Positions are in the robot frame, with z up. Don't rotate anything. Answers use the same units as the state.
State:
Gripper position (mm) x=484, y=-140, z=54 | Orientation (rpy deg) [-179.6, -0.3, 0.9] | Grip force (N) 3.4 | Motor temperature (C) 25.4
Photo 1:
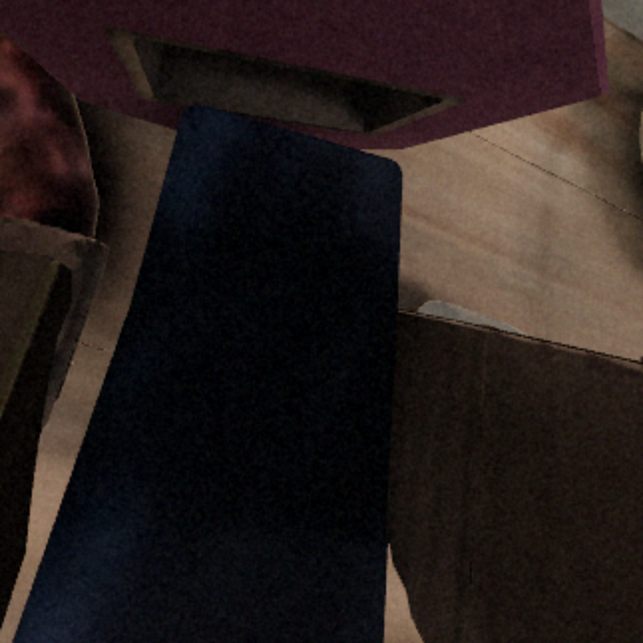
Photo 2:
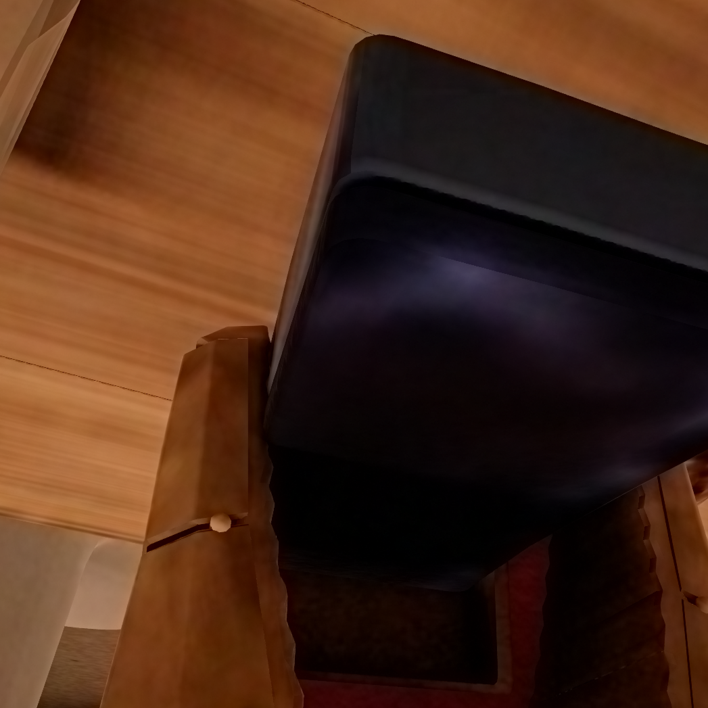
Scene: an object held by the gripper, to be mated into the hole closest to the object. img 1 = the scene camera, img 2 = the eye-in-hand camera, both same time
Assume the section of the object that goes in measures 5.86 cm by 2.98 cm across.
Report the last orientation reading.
[-179.6, -0.3, 0.9]
